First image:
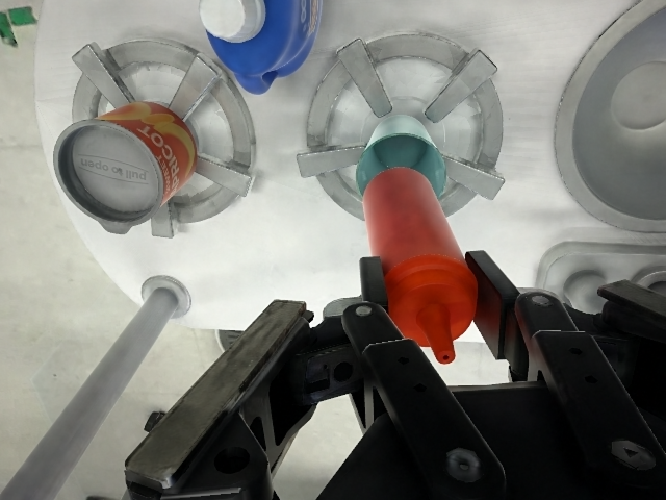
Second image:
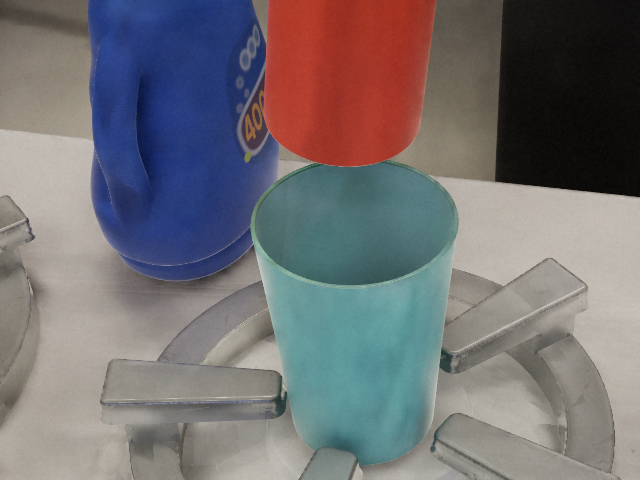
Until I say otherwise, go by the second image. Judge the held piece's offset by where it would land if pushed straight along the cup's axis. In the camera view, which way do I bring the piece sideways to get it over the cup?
To the right
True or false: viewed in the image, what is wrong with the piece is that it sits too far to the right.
False
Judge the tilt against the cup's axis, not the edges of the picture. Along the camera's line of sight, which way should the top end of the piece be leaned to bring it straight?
Away from the camera
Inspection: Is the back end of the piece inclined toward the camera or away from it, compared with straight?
The back end is inclined 3° toward the camera.
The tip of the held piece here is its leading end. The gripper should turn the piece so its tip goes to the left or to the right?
So the tip goes to the right.
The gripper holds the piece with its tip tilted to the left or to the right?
The tip is tilted to the left.
